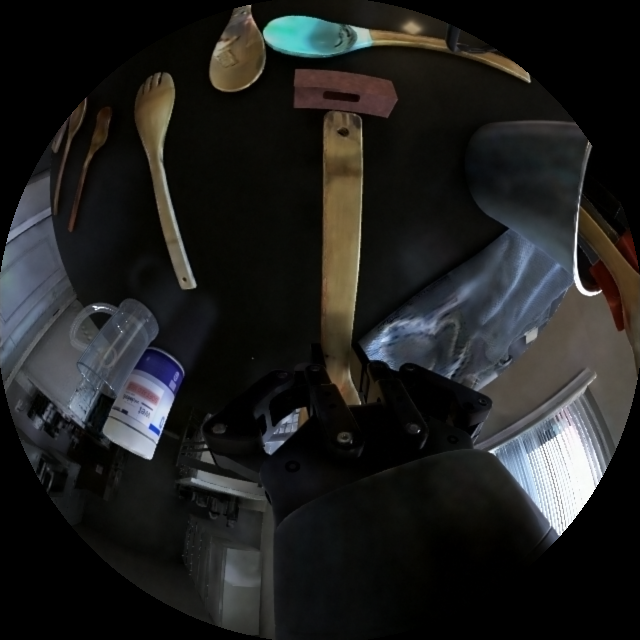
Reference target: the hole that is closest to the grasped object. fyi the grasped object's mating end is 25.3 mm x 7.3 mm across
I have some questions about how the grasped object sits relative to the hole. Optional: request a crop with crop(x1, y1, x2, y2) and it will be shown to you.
crop(250, 30, 470, 250)
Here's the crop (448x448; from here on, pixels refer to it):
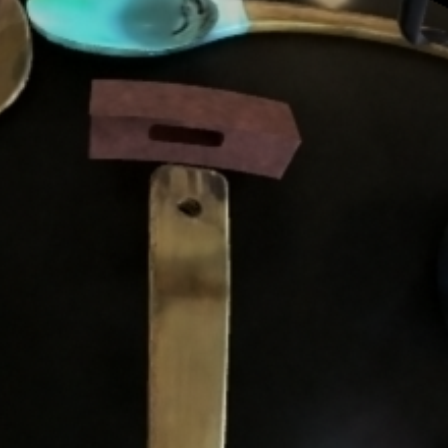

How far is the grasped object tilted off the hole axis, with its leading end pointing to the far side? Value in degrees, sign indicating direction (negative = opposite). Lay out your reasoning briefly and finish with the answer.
Leading end at (189, 169)
50 mm back along its center line: (188, 299)
If it were straight, that would be at (199, 282)
The difference has a component of 21.7 px to the far side
At about 1.72 px/mm, that's 21.7 / 1.72 = 12.6 mm
Its rear end leans asin(12.6 / 50) = 15° that way, so its leading end points to the near side
So: -15

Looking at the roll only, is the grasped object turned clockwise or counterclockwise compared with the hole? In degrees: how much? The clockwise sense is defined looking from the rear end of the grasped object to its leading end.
clockwise, 3°

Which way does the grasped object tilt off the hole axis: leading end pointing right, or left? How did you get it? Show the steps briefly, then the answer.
Leading end at (189, 169)
50 mm back along its center line: (188, 299)
If it were straight, that would be at (199, 282)
The difference has a component of 13.1 px left
At about 3.42 px/mm, that's 13.1 / 3.42 = 3.8 mm
Its rear end leans asin(3.8 / 50) = 4° that way, so its leading end points right
So: right

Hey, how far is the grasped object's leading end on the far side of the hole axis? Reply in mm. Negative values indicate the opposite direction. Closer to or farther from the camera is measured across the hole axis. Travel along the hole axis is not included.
0.2

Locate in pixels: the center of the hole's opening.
(186, 135)

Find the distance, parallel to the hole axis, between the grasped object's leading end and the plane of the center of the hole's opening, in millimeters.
20.5 mm

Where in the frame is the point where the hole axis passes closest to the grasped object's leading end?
(190, 169)
